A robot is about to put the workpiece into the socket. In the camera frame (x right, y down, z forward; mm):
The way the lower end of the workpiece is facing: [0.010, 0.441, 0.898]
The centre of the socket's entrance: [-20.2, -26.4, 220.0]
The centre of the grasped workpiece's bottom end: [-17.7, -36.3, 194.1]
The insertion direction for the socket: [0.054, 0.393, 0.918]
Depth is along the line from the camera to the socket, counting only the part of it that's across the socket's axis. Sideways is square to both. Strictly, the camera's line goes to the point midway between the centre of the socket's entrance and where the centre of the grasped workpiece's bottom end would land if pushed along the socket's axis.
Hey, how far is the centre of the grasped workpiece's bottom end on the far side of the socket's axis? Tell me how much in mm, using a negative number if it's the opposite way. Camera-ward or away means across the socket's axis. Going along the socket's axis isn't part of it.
-2.1
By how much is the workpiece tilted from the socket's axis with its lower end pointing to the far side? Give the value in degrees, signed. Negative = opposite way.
-2.2
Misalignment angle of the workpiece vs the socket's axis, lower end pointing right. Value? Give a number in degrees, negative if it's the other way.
-3.2
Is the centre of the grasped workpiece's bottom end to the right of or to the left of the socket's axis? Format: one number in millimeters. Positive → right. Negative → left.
3.6
